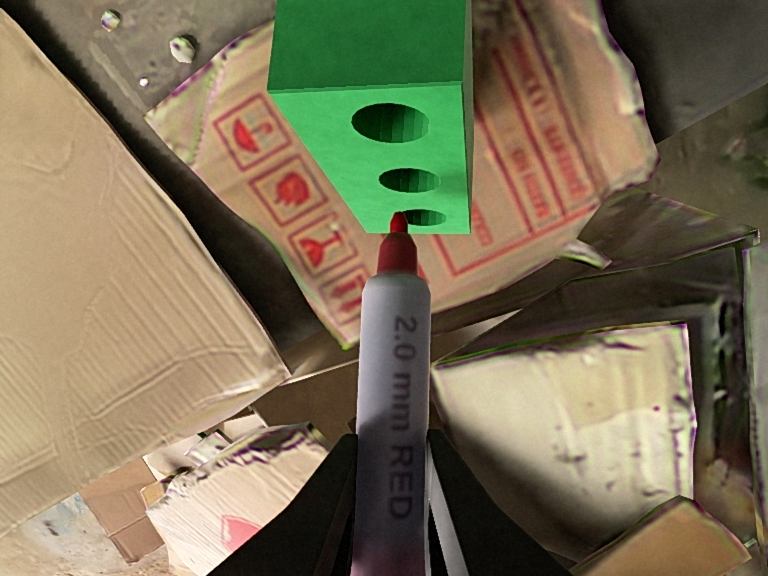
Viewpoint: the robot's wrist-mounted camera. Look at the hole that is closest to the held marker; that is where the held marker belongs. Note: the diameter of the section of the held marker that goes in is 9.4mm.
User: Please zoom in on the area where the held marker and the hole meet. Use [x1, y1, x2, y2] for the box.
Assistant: [290, 120, 500, 330]
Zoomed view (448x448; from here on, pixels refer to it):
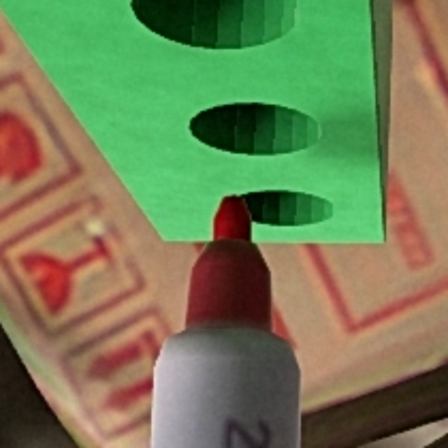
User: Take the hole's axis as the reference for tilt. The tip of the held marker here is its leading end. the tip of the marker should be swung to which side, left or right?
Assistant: right
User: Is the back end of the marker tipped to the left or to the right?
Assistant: right
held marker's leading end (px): [233, 194]
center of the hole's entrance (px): [255, 130]
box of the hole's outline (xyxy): [189, 102, 321, 155]
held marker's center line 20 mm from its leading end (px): [227, 369]
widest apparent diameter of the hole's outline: 133 px
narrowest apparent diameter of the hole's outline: 52 px
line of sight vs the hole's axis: 67°
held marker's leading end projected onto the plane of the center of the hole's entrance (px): [237, 129]
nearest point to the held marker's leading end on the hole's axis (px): [251, 195]
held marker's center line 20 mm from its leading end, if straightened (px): [222, 369]
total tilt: 2°
